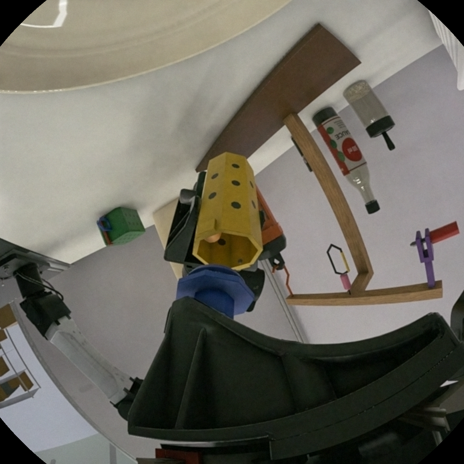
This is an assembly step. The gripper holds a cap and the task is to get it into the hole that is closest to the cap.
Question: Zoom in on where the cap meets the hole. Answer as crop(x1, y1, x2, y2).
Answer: crop(160, 200, 300, 340)
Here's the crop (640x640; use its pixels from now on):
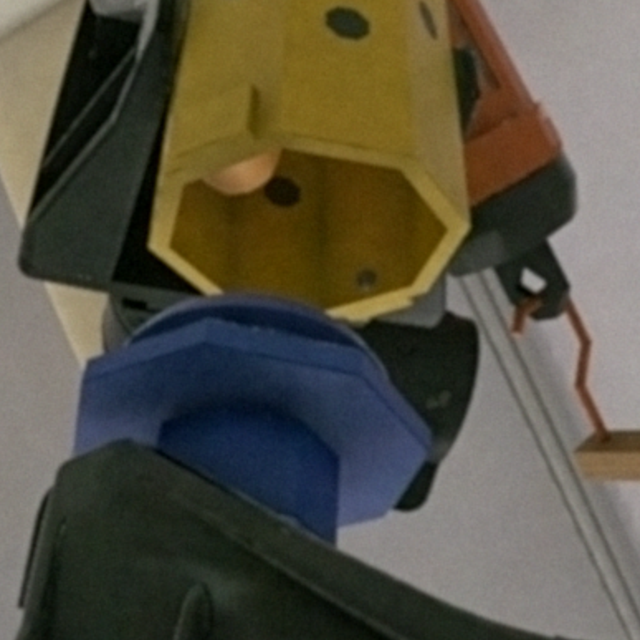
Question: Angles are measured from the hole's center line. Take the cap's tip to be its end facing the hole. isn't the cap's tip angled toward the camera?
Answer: no
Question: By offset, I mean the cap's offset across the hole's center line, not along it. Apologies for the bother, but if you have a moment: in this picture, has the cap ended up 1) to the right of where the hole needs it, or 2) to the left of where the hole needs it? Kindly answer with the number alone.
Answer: 2
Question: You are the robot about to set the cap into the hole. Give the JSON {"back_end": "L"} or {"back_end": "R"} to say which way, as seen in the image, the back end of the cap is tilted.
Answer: {"back_end": "L"}
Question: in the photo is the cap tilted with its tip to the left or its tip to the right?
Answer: right
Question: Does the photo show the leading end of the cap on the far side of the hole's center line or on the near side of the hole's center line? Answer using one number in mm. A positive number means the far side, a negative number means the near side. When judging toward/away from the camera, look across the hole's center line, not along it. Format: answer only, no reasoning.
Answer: 5.4
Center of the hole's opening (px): (306, 239)
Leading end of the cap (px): (254, 371)
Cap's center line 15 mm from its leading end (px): (244, 458)
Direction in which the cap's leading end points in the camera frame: [0.04, -0.63, 0.78]
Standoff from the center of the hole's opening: 20.0 mm
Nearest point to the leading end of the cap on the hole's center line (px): (302, 356)
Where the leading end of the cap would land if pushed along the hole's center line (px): (261, 256)
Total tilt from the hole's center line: 11°
